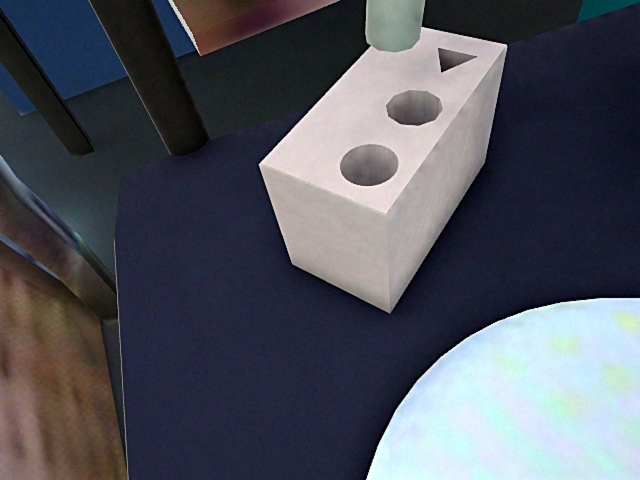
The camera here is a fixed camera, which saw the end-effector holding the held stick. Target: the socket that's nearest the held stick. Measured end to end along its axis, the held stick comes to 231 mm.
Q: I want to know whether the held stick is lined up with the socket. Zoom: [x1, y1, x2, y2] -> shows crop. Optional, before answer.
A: [310, 0, 500, 190]
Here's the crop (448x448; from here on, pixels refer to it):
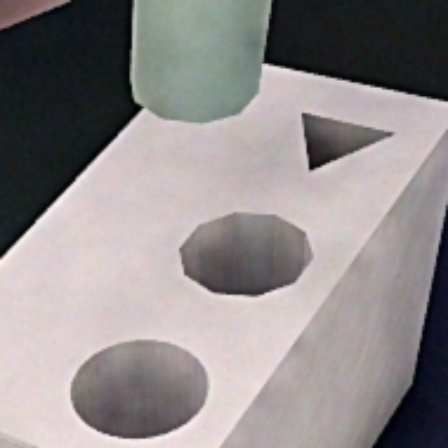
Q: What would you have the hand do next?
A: Tilt the held stick's top 5.6° to the left, pivoting on its leading end. Shift the held stick 5.5 mm to the right. Then push it straight in.
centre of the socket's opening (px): (245, 253)
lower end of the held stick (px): (193, 85)
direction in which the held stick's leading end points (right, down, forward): [0.04, 0.56, 0.83]
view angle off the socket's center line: 51.5°
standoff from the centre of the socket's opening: 21.4 mm
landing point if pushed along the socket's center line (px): (196, 257)
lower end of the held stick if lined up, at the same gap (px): (249, 79)
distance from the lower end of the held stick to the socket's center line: 5.6 mm
